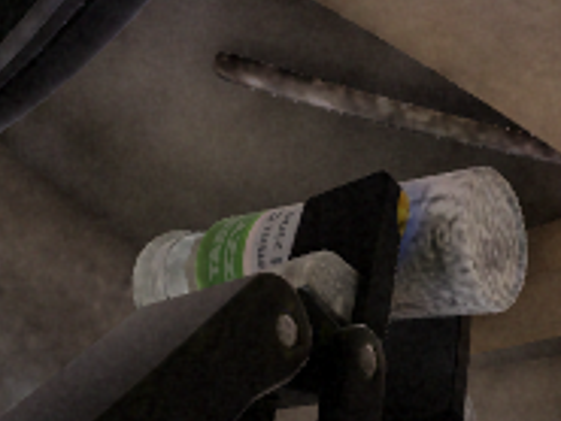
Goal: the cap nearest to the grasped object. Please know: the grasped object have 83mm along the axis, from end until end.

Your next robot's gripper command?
Tilt the grasped object's rear end 10 deg toward the top of the picture, pivoting on its leading end. Then guide it straight in.
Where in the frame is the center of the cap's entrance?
(206, 281)
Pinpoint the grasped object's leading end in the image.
(218, 274)
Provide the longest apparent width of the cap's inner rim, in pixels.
98
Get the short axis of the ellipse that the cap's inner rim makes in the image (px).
78
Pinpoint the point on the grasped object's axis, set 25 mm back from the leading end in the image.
(284, 266)
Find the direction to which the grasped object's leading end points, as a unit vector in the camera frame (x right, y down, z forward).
[-0.71, 0.12, 0.69]
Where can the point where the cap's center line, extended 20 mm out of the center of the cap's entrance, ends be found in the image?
(249, 263)
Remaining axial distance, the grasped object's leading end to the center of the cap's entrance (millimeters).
6 mm
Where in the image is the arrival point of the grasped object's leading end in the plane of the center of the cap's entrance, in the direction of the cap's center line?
(205, 279)
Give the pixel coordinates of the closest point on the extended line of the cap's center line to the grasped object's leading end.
(218, 275)
